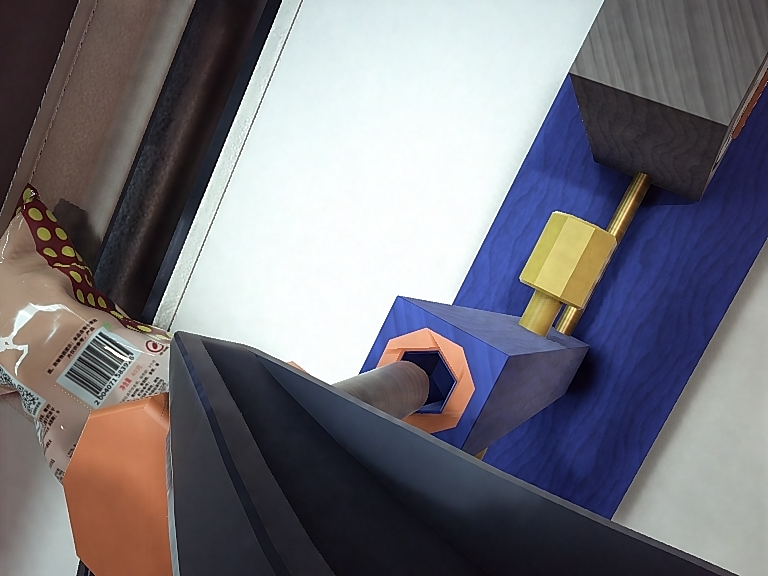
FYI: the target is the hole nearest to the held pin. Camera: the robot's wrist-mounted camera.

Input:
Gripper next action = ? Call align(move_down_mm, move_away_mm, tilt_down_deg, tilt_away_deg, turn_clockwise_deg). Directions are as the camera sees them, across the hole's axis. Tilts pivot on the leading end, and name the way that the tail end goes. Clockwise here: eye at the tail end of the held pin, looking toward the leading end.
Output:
align(0.2, -0.8, -6, -4, 0)
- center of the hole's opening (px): (421, 381)
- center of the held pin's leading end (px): (414, 382)
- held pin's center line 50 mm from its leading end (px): (260, 452)
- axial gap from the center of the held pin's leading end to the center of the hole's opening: 2.3 mm
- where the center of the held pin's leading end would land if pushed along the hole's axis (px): (417, 381)
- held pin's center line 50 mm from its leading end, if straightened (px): (274, 408)
